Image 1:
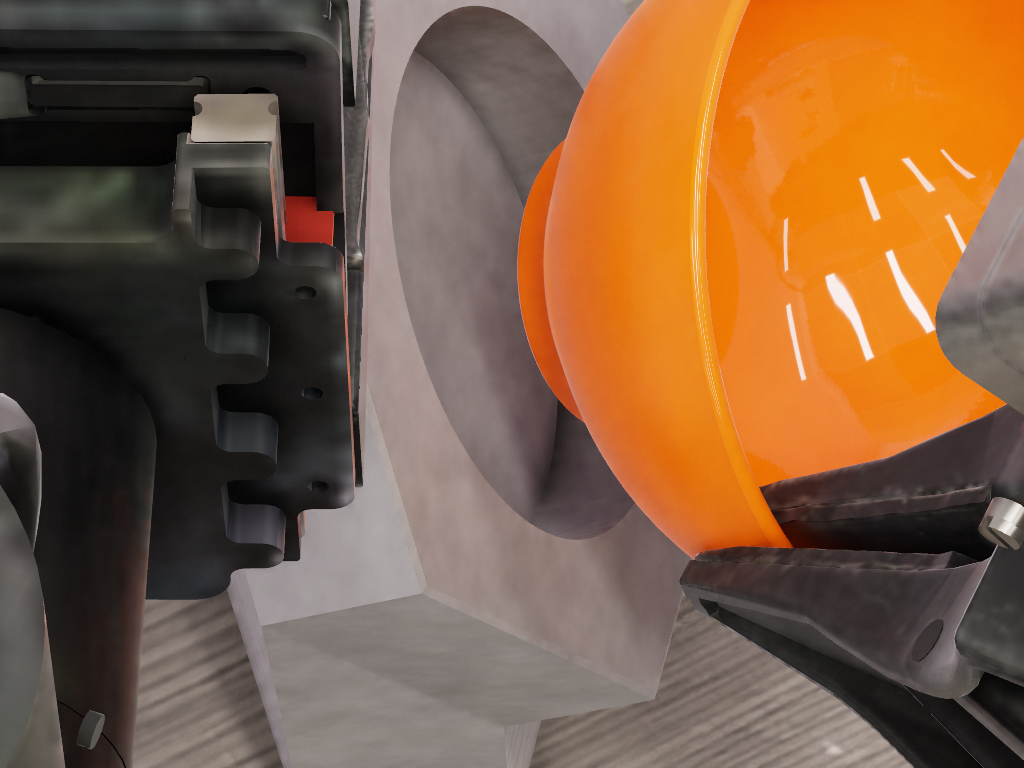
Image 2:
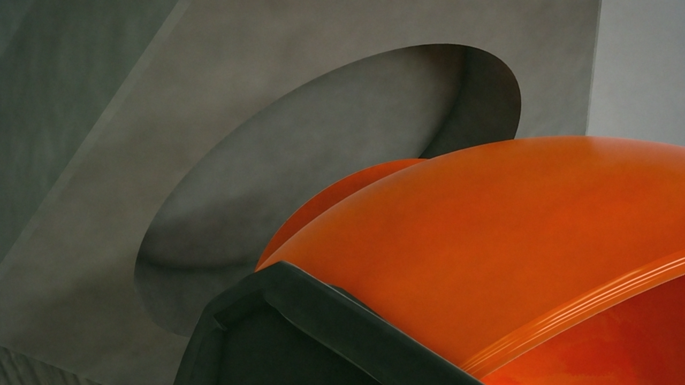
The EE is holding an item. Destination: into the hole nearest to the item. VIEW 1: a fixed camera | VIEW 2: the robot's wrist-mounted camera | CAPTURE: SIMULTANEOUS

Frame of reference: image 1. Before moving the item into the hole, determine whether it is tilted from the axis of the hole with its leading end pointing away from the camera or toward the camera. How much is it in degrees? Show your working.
If it were straight, the item would be seen about 64° from end-on
It's seen about 54° from end-on
Its rear end leans 64 - 54 = 10° toward the camera, so its leading end points away from the camera
So: 10° away
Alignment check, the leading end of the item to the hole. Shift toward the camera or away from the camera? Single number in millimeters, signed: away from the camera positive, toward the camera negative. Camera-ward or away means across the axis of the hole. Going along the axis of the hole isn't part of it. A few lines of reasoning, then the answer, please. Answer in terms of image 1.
Image 1: leading end at (608, 278), hole at (533, 271)
Image 2: leading end at (371, 260), hole at (342, 212)
Let g be the gap along the axis, d the offset away from image 1's camera, and s the offset downward in image 1
s ≈ 3.9 mm
In image 1 it looks 11.1 mm out along the axis: 0.89 g + 0.45 d = 11.1
In image 2 it looks -0.3 mm across the axis (right is positive): -0.6 d - 0.8 s = -0.3
Solving: g = 14.8 mm, d = -4.7 mm
So: 4.7
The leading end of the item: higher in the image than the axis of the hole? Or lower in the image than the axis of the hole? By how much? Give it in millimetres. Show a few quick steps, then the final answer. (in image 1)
Leading end at (608, 278), hole at (533, 271)
Gap along the axis ≈ 14.8 mm
Pushed straight in, it lands at (526, 298)
Its miss has a component of 24.5 px down in the image
Scale that way ≈ 6.33 px/mm
Offset = 24.5 / 6.33 = 3.9 mm
So: 3.9 mm lower
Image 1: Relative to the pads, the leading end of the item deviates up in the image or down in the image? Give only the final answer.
down
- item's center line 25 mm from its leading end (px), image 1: (741, 269)
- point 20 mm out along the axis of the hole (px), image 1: (644, 244)
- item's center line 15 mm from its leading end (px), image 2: (409, 319)
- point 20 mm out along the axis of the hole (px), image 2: (392, 291)
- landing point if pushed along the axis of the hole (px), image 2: (333, 201)
